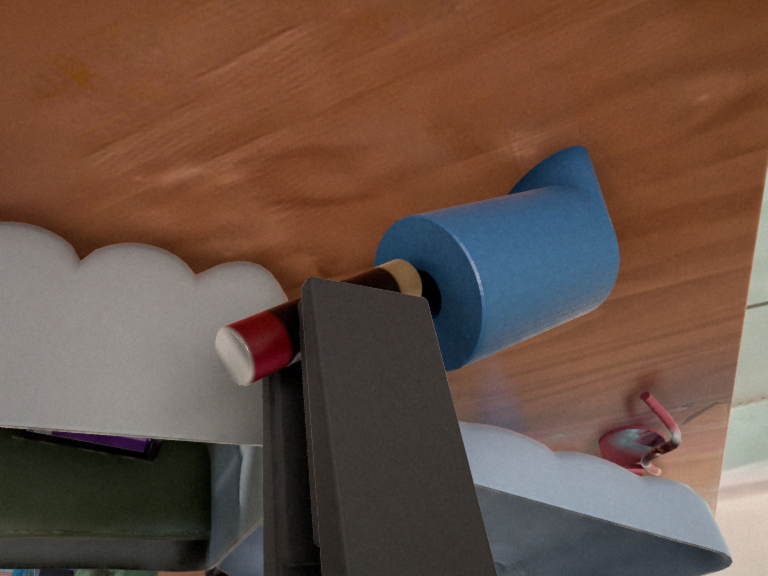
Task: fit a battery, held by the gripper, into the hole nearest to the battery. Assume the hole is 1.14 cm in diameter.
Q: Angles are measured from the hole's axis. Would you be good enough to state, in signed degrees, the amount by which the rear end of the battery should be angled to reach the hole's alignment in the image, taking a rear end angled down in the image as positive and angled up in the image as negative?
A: -5°
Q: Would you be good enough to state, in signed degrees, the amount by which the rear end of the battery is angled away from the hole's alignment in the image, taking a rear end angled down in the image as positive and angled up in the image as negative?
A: +5°
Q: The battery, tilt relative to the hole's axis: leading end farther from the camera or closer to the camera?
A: Farther
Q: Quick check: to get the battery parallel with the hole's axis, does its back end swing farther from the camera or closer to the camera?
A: Farther
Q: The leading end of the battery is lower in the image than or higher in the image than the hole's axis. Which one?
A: Higher
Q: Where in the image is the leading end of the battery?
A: (408, 280)
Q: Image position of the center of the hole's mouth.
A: (422, 295)
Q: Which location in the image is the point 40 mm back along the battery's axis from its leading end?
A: (254, 347)
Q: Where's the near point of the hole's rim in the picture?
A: (439, 290)
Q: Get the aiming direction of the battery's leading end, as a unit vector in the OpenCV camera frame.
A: [0.67, -0.29, 0.68]
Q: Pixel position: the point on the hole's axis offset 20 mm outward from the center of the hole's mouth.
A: (348, 319)
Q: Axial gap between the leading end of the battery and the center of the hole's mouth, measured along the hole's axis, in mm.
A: 3.0 mm
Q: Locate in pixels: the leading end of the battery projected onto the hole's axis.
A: (412, 298)
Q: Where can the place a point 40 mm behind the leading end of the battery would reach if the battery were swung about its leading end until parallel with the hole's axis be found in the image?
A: (236, 330)
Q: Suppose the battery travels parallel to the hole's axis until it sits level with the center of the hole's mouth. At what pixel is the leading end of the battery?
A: (419, 277)
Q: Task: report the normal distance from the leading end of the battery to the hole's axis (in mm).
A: 4.0 mm
